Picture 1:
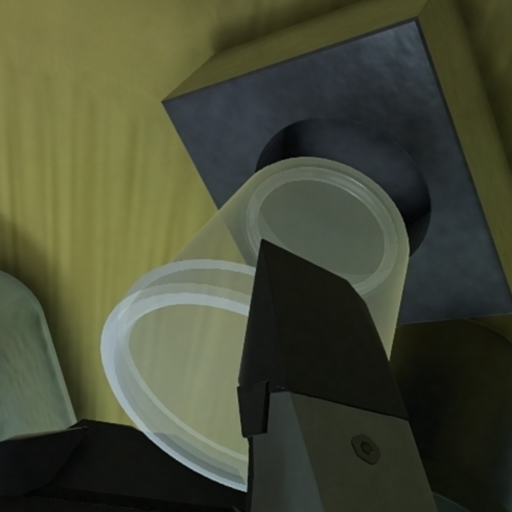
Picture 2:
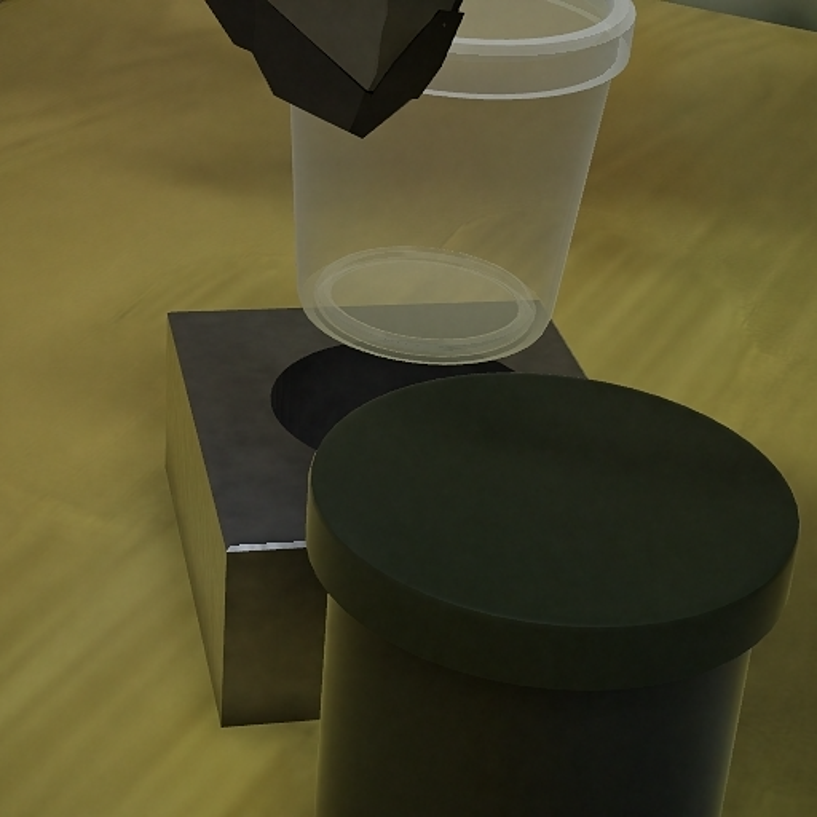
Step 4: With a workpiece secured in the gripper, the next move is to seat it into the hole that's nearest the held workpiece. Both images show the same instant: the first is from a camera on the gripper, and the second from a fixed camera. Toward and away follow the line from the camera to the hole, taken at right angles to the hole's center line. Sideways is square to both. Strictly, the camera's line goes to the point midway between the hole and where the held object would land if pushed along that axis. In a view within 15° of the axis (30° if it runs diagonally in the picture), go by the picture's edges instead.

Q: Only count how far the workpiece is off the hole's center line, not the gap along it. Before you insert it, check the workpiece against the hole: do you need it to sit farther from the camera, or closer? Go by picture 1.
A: Farther
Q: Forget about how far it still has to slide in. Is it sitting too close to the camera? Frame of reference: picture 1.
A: Yes
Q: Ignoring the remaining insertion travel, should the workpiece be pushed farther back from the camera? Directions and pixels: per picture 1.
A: Yes.
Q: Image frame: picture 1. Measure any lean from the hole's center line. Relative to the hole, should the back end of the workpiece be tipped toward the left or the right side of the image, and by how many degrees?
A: Toward the left side, 2 degrees
